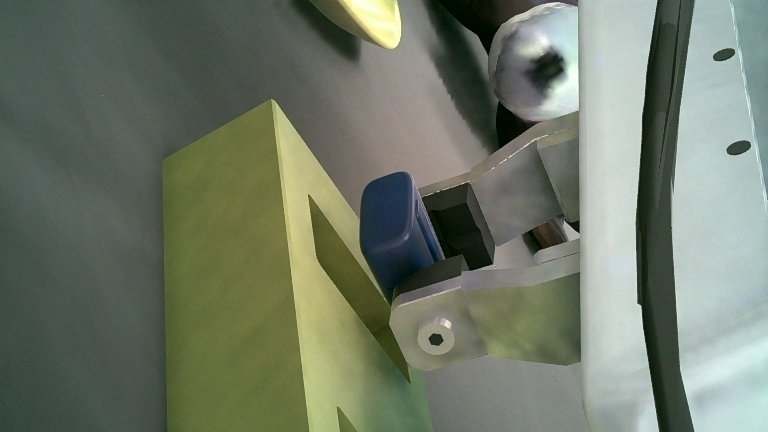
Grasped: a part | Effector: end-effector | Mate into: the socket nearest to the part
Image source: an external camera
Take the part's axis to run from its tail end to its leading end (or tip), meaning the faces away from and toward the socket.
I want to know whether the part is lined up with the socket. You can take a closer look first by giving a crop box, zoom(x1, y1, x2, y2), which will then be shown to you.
zoom(180, 80, 530, 430)
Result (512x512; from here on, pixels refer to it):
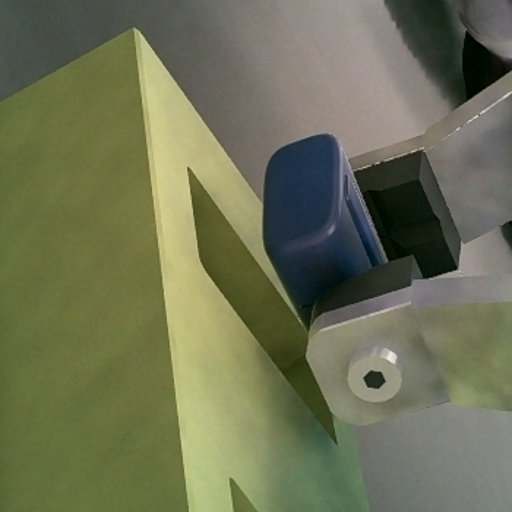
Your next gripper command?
Tilt the part's tail end 13° up in the image and 3° away from the camera, pivoting on its leading end. Twist it 6° clockwise, as seen from its tail end. Then guide it straight in.
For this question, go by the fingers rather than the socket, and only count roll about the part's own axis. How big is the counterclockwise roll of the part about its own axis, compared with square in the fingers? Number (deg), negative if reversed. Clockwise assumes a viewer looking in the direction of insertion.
13
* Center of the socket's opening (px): [262, 307]
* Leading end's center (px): [301, 287]
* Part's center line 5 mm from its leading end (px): [332, 280]
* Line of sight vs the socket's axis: 77°
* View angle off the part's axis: 76°
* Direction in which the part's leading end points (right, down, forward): [-0.94, 0.25, 0.24]
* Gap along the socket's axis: 6.9 mm
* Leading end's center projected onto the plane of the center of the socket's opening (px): [263, 308]
